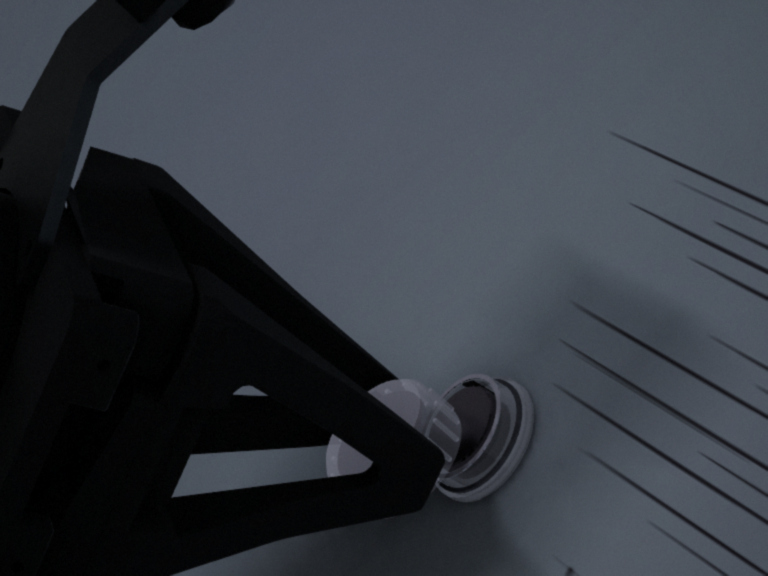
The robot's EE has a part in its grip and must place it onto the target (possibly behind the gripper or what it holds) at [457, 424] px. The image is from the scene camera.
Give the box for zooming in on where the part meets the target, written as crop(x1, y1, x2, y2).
crop(250, 316, 510, 576)
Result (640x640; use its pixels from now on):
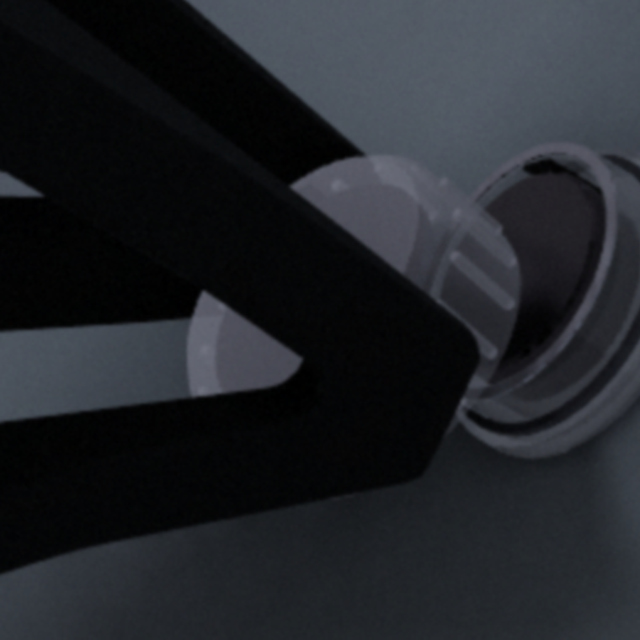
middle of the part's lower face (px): (390, 358)
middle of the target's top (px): (510, 267)
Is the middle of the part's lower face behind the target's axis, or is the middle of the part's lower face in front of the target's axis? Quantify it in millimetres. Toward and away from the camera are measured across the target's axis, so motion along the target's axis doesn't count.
behind, 3.9 mm
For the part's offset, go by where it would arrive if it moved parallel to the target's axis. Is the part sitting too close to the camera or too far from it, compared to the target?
Too far
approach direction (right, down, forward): [0.73, 0.45, 0.52]
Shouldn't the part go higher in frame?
Yes
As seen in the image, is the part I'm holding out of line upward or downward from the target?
downward
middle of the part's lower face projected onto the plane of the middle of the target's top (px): (420, 375)
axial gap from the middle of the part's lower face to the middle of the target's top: 3.7 mm
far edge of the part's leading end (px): (310, 310)
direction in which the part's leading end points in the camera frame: [0.64, 0.58, 0.50]
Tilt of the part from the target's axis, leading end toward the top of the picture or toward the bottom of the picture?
down
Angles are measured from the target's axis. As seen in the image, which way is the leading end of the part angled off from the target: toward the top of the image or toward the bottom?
bottom
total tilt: 9 deg
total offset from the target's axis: 13.0 mm
